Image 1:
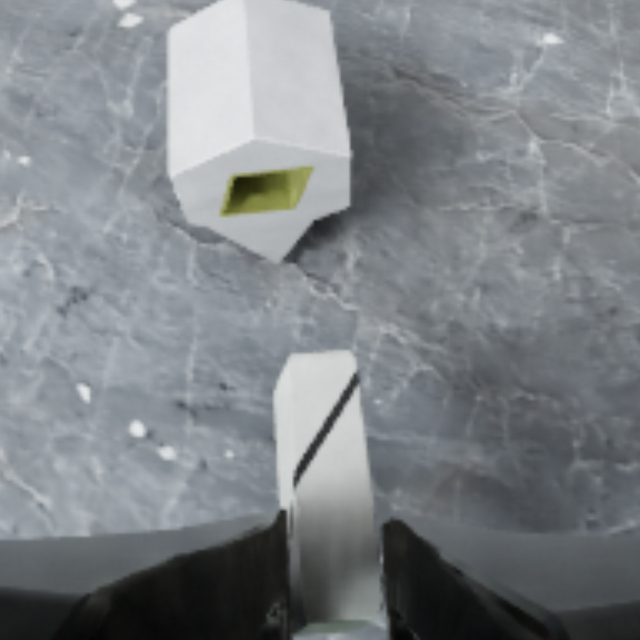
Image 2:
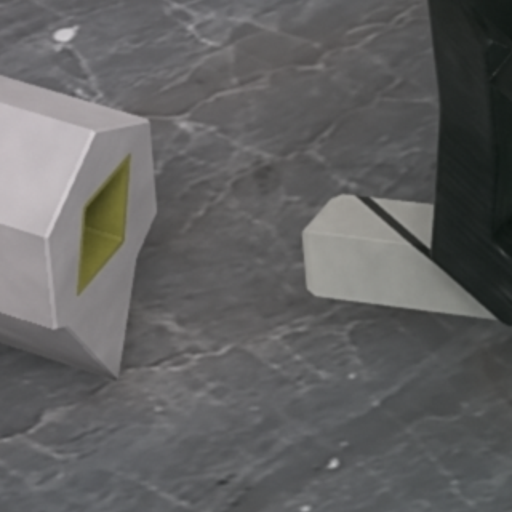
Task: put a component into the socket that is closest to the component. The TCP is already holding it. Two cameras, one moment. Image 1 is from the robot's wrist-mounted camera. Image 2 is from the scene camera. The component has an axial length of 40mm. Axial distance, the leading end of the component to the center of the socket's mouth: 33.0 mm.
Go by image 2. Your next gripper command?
Tilt the component's tail end 9° down in the image and 10° away from the camera, pivoting on its leading end. Move the component 6 mm down in the image. Then push it straight in.
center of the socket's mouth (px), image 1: (264,192)
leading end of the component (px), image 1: (312,366)
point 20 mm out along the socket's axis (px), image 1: (273,300)
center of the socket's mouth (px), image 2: (103,224)
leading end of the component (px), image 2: (318,243)
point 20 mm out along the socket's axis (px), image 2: (223,261)
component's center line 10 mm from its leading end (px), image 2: (377,251)
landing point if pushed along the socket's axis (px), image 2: (119,183)
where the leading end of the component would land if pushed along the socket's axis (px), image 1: (292,177)
